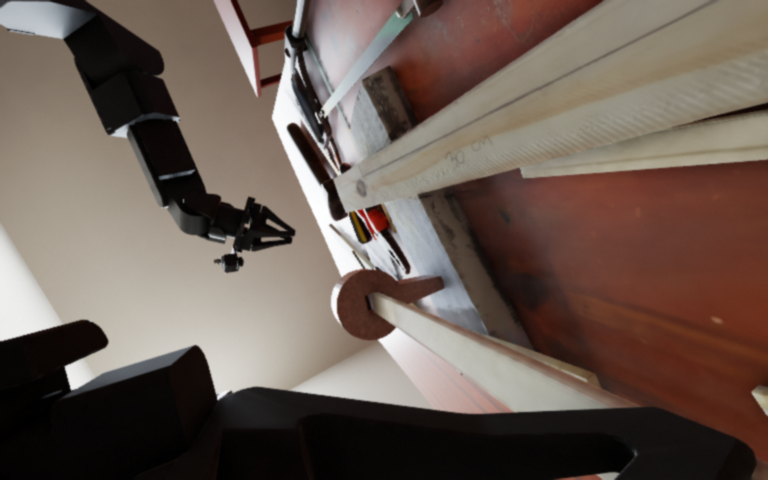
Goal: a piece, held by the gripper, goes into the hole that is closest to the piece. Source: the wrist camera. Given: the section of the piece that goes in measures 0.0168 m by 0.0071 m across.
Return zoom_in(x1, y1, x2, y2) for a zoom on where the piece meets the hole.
zoom_in(320, 240, 420, 340)
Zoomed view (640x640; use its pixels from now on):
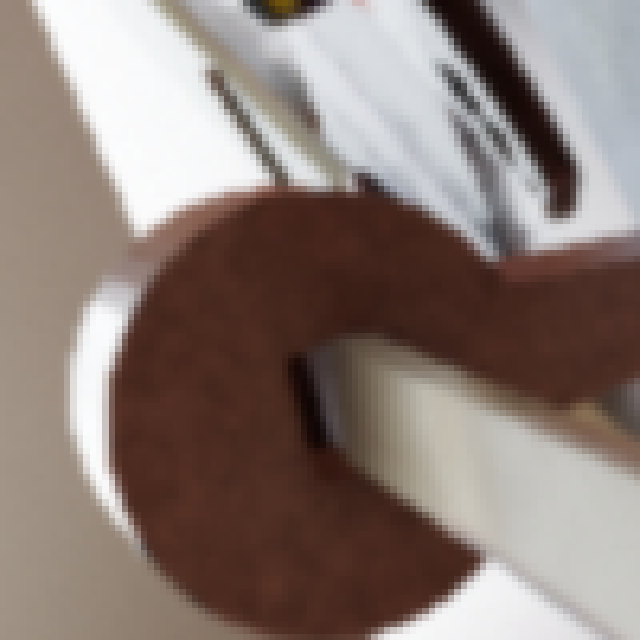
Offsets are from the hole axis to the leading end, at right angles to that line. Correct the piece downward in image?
Yes
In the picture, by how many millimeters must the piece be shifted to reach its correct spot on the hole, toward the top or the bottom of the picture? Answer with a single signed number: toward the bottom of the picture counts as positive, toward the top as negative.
+2 mm
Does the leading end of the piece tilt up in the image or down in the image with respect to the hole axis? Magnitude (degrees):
1° up
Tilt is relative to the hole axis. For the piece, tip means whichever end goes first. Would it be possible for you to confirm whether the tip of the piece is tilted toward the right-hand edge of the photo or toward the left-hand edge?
It is tilted toward the right-hand edge.
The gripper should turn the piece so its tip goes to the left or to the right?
So the tip goes to the left.
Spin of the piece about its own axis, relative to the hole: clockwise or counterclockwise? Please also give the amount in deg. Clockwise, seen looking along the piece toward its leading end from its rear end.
10° clockwise
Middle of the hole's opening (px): [331, 413]
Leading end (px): [359, 396]
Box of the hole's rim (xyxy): [287, 343, 374, 483]
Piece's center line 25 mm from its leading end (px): [399, 419]
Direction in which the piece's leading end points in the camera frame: [-0.22, 0.06, 0.97]
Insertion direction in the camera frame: [-0.25, 0.07, 0.97]
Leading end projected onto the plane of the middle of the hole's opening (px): [359, 396]
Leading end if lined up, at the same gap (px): [331, 413]
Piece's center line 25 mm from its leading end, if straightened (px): [405, 416]
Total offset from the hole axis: 5 mm
